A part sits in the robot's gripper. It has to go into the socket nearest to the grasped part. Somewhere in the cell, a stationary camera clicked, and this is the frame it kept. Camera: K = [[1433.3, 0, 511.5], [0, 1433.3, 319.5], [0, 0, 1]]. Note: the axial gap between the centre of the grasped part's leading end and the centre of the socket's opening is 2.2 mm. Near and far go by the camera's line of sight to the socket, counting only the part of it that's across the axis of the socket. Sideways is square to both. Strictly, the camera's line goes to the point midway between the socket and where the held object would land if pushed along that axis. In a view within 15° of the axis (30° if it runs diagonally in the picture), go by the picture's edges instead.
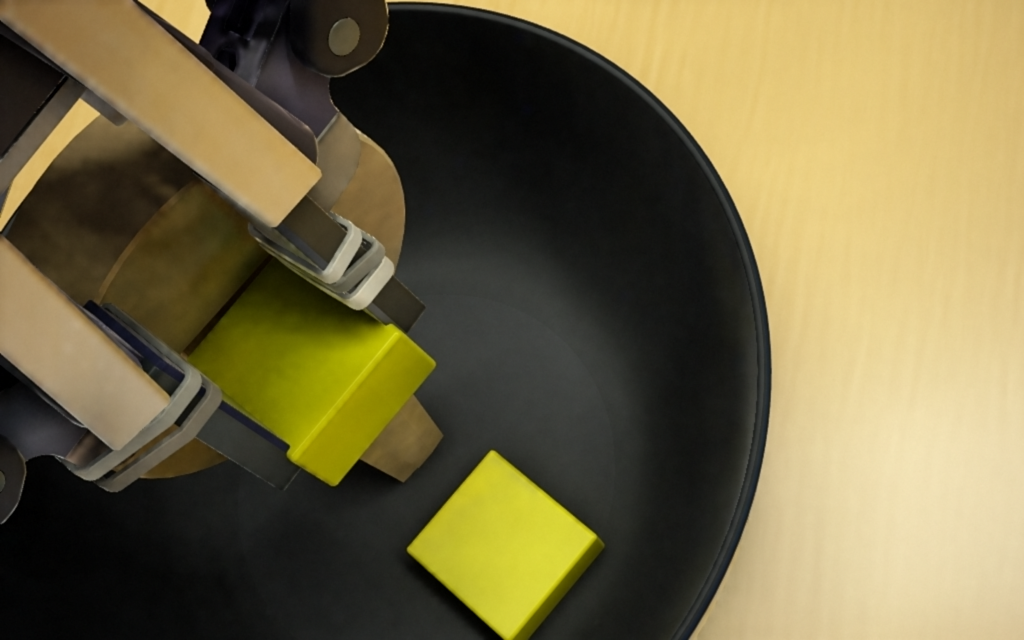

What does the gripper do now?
Tilt the part's tail end 4° further from the camera, pivoting on its leading end. Turn it 2° clockwise, as seen from its tail end. Shift the part 2 mm further from the camera. Then slide it straight in.

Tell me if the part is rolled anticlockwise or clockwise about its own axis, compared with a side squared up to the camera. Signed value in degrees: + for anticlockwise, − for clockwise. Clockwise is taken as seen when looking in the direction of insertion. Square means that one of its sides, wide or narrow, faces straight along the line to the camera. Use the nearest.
2

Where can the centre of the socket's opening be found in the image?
(253, 311)

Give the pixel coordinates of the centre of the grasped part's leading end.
(257, 316)

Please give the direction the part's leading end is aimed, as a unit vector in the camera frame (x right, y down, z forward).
[-0.69, -0.52, 0.51]

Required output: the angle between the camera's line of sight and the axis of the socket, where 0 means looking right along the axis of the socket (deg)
56°

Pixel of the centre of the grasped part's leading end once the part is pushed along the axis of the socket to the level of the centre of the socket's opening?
(249, 309)

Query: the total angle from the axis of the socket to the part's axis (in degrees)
4°
